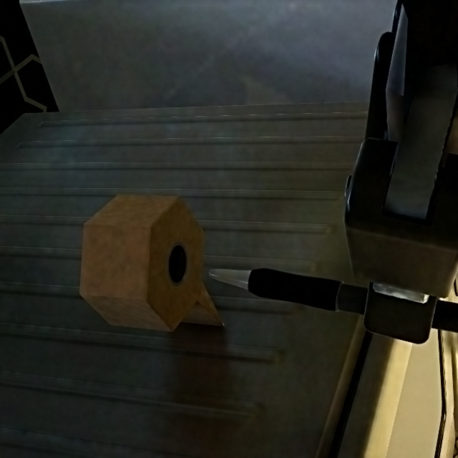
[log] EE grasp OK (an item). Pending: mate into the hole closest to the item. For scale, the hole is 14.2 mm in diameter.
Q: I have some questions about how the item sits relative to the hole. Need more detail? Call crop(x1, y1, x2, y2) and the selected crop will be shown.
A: crop(110, 160, 340, 390)
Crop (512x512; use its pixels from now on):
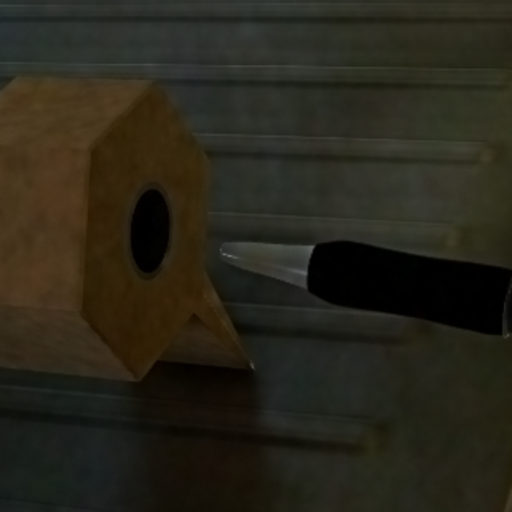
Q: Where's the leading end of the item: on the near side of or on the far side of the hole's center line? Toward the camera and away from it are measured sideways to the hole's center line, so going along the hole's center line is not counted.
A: near side
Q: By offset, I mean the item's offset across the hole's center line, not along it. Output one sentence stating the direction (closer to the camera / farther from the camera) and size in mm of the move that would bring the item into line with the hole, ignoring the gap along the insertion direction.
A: Move it 3 mm farther from the camera.
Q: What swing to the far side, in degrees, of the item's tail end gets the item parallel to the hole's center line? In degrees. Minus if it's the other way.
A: -7
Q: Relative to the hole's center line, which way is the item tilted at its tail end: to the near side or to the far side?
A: far side
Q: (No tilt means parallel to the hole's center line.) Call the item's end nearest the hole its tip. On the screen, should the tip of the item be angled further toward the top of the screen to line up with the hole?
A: No
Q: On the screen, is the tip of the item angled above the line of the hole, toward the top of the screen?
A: Yes
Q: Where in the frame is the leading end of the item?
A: (222, 251)
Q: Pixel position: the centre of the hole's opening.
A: (150, 230)
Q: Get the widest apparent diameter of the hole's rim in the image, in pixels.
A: 84 px
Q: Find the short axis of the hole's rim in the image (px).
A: 39 px
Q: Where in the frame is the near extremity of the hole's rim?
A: (130, 229)
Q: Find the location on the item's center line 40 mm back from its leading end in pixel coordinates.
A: (459, 294)
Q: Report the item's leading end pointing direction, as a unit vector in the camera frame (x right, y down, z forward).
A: [-0.94, -0.15, 0.30]
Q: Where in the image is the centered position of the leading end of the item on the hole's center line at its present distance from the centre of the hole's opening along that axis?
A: (231, 236)
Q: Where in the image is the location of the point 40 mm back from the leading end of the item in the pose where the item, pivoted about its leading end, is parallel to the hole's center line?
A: (455, 267)
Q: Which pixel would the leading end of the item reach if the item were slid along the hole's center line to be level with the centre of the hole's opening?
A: (140, 245)
